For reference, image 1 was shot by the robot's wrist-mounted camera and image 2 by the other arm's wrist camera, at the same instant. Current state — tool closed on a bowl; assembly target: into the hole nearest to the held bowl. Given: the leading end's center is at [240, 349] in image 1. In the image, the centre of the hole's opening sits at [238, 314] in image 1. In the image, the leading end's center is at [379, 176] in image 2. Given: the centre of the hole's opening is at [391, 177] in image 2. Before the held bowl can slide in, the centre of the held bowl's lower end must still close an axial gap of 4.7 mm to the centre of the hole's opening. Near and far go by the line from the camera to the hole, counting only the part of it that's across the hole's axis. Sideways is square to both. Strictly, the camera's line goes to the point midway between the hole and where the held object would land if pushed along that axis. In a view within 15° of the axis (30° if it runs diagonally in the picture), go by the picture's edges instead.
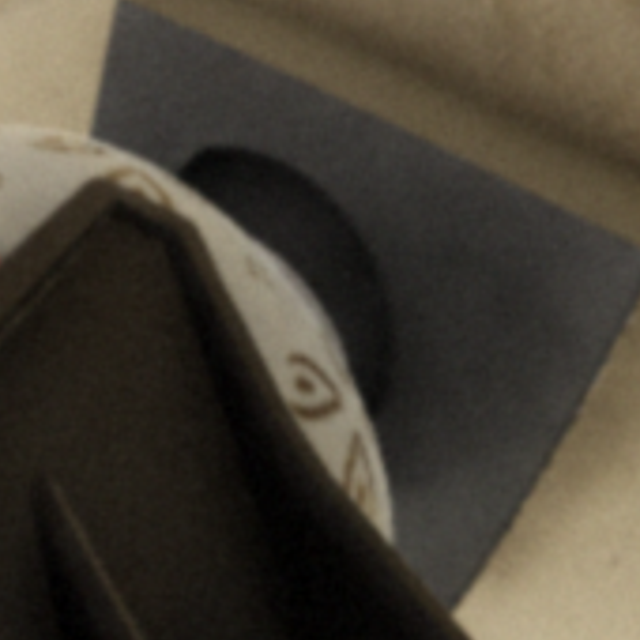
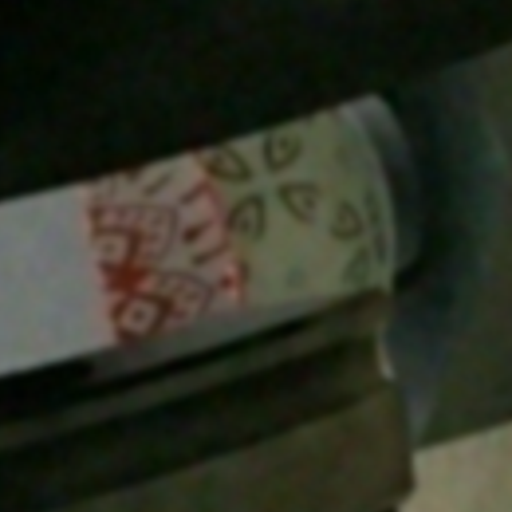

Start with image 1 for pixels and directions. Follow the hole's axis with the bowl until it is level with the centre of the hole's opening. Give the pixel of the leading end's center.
[255, 339]
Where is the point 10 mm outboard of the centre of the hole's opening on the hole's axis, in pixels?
[203, 334]
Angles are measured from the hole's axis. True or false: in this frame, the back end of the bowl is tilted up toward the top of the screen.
False
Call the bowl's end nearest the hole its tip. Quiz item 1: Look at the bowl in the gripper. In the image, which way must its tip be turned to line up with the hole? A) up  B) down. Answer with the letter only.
B
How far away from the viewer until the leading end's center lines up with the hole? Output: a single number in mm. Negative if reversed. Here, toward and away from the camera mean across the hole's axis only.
0
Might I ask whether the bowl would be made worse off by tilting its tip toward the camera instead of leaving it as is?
Yes
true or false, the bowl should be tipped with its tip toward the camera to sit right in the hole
false
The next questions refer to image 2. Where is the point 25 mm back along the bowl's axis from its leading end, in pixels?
[286, 217]
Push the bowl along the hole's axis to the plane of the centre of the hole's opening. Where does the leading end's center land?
[397, 171]
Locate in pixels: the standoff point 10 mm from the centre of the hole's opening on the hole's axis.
[352, 187]
